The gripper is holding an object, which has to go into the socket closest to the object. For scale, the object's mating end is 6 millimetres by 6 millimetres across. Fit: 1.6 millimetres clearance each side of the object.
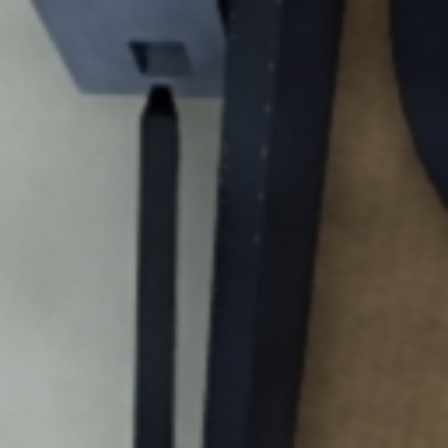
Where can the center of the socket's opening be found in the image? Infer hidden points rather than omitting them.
(162, 59)

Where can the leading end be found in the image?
(161, 89)

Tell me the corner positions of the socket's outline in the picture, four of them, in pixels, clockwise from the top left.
(126, 40), (183, 41), (195, 78), (142, 76)

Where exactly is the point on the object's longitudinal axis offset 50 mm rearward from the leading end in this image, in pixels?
(155, 404)

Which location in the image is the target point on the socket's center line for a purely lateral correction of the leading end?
(155, 97)

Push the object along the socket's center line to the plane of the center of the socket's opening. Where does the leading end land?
(167, 50)

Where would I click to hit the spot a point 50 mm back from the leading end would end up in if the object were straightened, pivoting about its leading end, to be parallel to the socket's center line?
(107, 407)

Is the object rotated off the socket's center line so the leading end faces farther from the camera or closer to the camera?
Farther

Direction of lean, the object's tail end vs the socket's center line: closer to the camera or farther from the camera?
Closer

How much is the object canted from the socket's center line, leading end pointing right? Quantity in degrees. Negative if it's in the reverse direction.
-8

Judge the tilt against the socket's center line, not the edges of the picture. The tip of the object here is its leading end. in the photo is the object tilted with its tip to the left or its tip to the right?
left

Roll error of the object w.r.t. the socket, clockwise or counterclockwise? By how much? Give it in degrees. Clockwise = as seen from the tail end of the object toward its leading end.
Hard to tell from this view: somewhere between 18° clockwise and 20° counterclockwise. I'd look again from closer, or from another side.

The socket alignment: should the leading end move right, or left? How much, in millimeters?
Left, 0.7 mm

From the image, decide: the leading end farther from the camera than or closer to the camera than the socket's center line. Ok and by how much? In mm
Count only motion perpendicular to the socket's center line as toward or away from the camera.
Closer, 2.7 mm

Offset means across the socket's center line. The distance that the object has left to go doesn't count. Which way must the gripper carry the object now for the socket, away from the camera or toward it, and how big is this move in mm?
Away from the camera, 2.7 mm.

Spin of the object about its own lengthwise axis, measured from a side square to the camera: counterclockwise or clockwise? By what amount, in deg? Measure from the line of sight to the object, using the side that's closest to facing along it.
Unclear from this view: probably between 13° clockwise and 24° counterclockwise. I'd look again from closer, or from another side.
